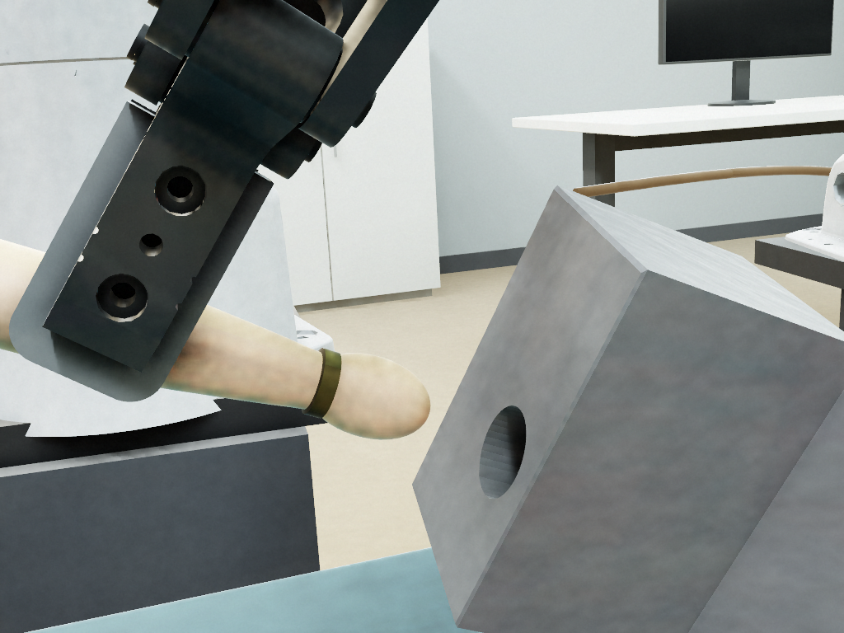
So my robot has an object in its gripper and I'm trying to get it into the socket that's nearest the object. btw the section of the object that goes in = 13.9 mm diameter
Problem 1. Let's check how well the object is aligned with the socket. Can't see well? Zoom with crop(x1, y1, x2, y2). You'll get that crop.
crop(130, 113, 650, 633)
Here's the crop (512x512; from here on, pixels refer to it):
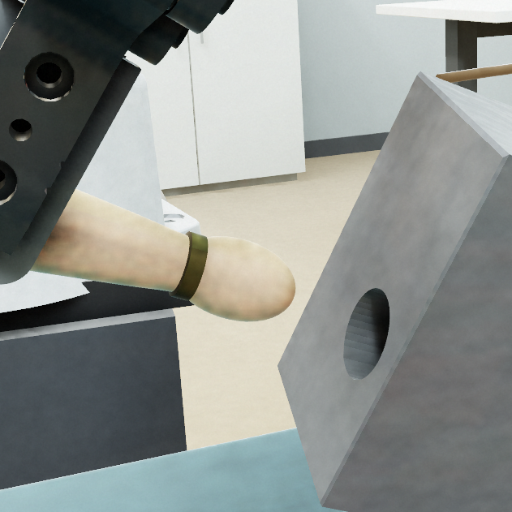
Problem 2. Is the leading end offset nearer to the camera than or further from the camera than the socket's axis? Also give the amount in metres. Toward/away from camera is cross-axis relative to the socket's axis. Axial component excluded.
further, 0.0010 m
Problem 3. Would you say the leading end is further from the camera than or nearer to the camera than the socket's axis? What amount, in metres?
further, 0.0010 m
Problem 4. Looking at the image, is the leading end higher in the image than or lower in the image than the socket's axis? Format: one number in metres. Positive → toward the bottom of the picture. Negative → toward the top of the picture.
-0.0031
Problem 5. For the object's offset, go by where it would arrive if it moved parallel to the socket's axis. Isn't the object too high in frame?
Yes
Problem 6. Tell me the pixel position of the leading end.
(292, 295)
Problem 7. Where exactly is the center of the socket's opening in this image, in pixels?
(365, 333)
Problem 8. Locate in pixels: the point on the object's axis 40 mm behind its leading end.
(66, 232)
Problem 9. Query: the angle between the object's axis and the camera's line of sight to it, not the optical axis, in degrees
70 degrees
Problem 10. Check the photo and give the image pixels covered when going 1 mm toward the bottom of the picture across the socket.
5.7
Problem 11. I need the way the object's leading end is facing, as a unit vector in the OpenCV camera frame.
[0.90, 0.28, 0.32]
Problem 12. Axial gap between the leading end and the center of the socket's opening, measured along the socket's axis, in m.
0.0150 m
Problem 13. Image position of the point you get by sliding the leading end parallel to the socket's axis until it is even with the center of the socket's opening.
(367, 315)
